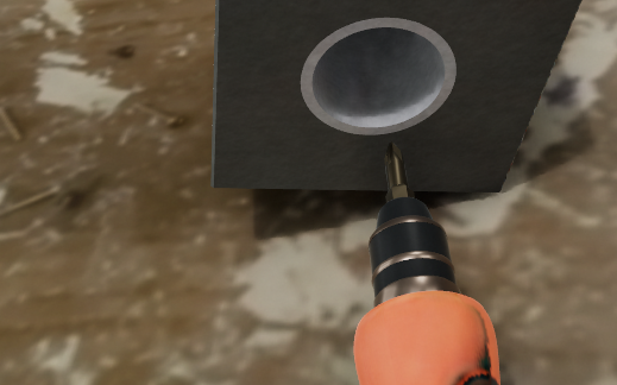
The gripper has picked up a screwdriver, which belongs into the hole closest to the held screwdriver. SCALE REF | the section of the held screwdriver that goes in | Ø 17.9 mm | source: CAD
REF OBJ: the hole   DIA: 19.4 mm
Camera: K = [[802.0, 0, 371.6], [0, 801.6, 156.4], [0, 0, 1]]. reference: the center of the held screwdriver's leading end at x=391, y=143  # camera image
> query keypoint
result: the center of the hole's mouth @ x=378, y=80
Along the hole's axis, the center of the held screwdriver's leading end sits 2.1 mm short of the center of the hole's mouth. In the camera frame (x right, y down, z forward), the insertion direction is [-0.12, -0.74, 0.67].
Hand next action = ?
Shift the screwdriver 11.5 mm toward the camera. Then slide it straight in.
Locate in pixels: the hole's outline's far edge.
x=387, y=126
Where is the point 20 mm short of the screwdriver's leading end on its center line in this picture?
x=409, y=251
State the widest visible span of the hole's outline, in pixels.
134
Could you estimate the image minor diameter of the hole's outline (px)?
98
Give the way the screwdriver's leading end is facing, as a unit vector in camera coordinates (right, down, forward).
[-0.11, -0.75, 0.65]
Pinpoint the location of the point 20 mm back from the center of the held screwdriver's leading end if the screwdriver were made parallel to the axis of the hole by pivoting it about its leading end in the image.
x=410, y=249
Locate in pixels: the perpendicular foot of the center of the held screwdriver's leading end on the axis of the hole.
x=380, y=90
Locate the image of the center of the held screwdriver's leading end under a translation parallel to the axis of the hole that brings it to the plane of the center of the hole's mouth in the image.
x=389, y=133
